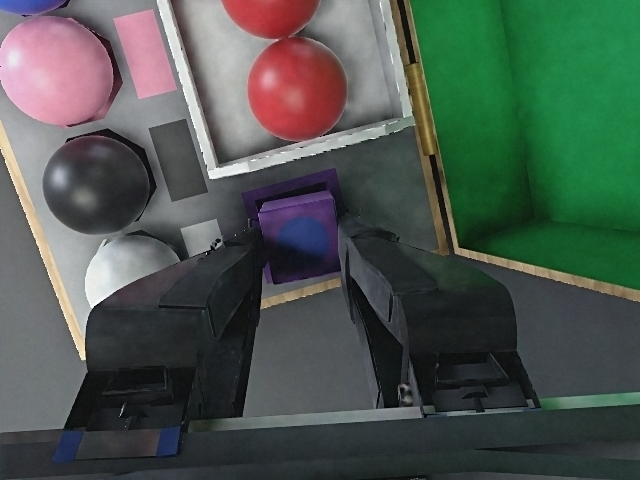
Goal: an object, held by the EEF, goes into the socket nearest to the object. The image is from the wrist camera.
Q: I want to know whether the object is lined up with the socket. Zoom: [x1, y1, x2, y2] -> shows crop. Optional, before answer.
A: [230, 140, 380, 290]
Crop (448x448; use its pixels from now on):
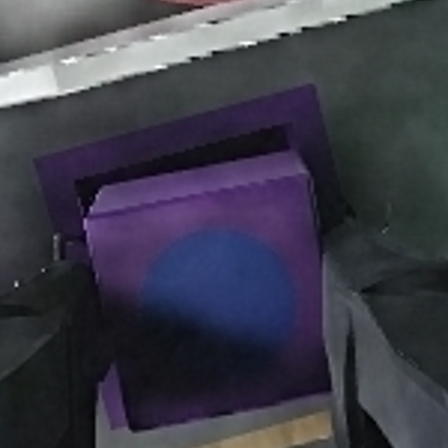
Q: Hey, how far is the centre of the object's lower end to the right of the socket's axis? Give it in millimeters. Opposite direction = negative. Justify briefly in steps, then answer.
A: Leading end at (217, 265), socket at (211, 259)
Gap along the axis ≈ 4.8 mm
Pushed straight in, it lands at (212, 258)
Its miss has a component of 1.8 px right
Scale that way ≈ 8.9 px/mm
Offset = 1.8 / 8.9 = 0.2 mm
Final answer: 0.2
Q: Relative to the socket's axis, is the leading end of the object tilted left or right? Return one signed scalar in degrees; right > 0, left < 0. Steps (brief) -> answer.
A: Leading end at (217, 265)
20 mm back along its center line: (218, 301)
If it were straight, that would be at (239, 302)
The difference has a component of 20.5 px left
At about 10.23 px/mm, that's 20.5 / 10.23 = 2.0 mm
Its back end leans asin(2.0 / 20) = 6° that way, so its leading end points right
Final answer: 6
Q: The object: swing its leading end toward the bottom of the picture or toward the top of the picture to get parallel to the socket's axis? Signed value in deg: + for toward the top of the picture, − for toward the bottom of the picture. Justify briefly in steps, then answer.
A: Leading end at (217, 265)
20 mm back along its center line: (218, 301)
If it were straight, that would be at (239, 302)
The difference has a component of 1.0 px toward the top of the picture
At about 10.07 px/mm, that's 1.0 / 10.07 = 0.1 mm
Its back end leans asin(0.1 / 20) = 0° that way
Final answer: 0
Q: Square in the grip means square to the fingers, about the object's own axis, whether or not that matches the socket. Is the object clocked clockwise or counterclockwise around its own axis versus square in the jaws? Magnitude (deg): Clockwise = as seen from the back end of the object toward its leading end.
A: 8 degrees counterclockwise
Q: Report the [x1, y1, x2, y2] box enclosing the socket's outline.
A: [72, 123, 344, 392]
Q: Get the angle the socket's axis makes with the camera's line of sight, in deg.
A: 12
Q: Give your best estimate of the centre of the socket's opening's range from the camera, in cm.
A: 18.5 cm
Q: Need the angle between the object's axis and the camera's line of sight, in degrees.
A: 10
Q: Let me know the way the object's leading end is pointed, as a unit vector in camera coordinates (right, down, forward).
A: [-0.04, -0.19, 0.98]
